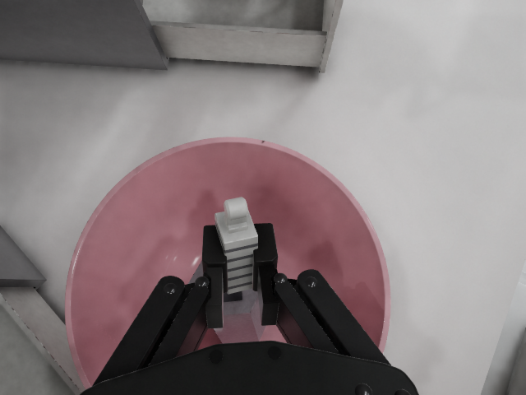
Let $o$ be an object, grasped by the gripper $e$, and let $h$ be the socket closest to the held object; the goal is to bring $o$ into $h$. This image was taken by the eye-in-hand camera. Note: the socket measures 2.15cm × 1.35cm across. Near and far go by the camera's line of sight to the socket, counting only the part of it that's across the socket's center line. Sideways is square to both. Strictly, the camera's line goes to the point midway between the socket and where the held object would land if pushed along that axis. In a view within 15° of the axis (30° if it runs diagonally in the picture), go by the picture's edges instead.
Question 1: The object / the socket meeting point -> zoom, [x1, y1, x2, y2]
[120, 135, 380, 395]
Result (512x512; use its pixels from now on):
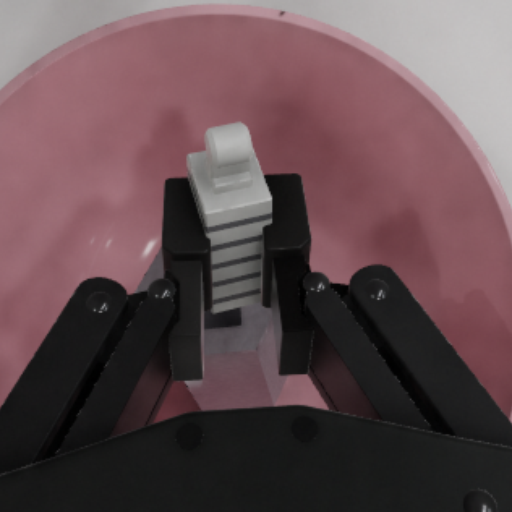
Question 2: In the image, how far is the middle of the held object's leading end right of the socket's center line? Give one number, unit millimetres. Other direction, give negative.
5
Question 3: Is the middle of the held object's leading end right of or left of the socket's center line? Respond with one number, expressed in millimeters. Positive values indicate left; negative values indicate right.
-5
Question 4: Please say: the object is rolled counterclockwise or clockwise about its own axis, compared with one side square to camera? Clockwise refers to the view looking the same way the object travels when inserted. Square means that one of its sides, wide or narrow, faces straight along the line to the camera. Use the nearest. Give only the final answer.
counterclockwise
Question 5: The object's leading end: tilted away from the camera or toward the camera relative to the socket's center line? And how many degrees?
7 degrees toward
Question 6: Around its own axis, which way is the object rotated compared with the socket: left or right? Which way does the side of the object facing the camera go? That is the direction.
right
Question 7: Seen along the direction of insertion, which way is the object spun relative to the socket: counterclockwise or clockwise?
It's spun counterclockwise.
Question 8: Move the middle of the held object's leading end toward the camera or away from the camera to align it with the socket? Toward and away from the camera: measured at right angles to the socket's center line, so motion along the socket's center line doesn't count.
away
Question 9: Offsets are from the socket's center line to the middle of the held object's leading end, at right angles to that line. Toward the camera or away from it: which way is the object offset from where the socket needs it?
Toward
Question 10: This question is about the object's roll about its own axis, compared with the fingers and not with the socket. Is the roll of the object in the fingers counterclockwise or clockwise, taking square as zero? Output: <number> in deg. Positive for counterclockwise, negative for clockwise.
13
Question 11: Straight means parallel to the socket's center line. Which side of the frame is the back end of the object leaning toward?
Right
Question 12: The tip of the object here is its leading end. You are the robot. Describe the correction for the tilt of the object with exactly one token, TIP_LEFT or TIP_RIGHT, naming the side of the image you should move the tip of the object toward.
TIP_RIGHT
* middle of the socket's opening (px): [211, 286]
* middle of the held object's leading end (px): [229, 265]
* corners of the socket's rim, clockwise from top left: [183, 249], [237, 243], [241, 325], [185, 331]
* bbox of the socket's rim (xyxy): [183, 243, 241, 331]
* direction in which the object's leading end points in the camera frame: [-0.04, 0.69, 0.73]
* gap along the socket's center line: 36 mm
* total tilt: 12 degrees
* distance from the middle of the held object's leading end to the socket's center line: 15 mm
